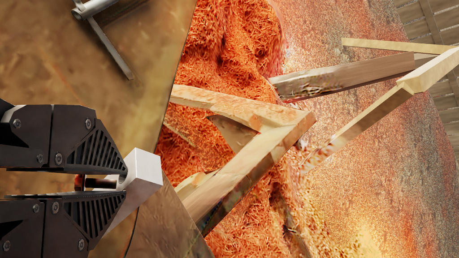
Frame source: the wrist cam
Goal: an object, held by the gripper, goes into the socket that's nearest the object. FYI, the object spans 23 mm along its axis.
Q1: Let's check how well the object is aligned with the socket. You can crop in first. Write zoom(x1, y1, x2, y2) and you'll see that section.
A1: zoom(60, 130, 160, 230)
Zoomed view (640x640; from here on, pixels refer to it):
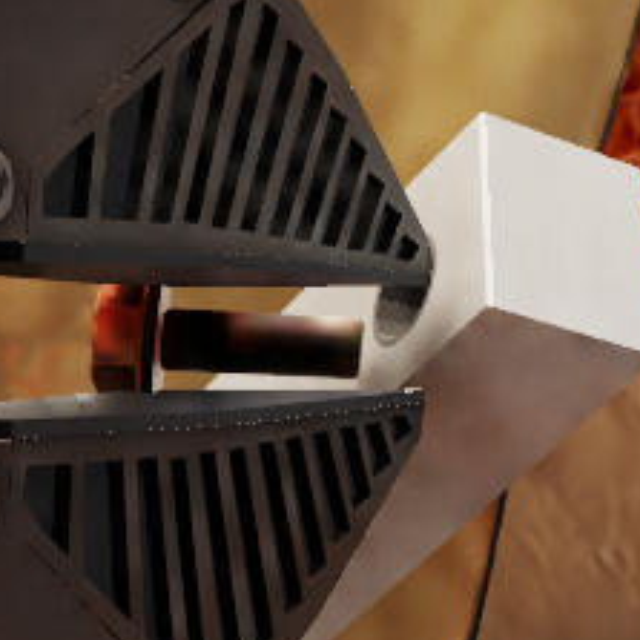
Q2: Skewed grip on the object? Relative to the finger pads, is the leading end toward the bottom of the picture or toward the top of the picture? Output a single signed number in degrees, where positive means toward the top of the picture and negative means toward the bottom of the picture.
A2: -2
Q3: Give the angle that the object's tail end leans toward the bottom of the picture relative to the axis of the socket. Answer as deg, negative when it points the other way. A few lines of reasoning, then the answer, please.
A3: Leading end at (362, 348)
20 mm back along its center line: (130, 342)
If it were straight, that would be at (155, 291)
The difference has a component of 58.5 px toward the bottom of the picture
At about 11.64 px/mm, that's 58.5 / 11.64 = 5.0 mm
Its tail end leans asin(5.0 / 20) = 14° that way, so its leading end points toward the top of the picture
Answer: 14
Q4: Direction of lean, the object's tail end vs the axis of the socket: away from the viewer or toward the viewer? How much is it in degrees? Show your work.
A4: If it were straight, the object would be seen about 65° from end-on
It's seen about 90° from end-on
Its tail end leans 90 - 65 = 25° away from the viewer, so its leading end points toward the viewer
Answer: Away, 25°
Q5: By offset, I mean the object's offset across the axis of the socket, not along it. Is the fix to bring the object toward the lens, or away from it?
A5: Away from the lens, 1.3 mm.
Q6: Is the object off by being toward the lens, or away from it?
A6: Toward the lens, 1.3 mm.
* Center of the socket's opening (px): (404, 290)
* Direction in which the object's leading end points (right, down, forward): [0.95, 0.07, 0.29]
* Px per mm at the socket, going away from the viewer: 4.7
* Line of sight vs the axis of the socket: 65°
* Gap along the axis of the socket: 2.6 mm
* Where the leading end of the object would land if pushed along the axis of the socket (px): (387, 355)
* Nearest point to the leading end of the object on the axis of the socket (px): (379, 282)
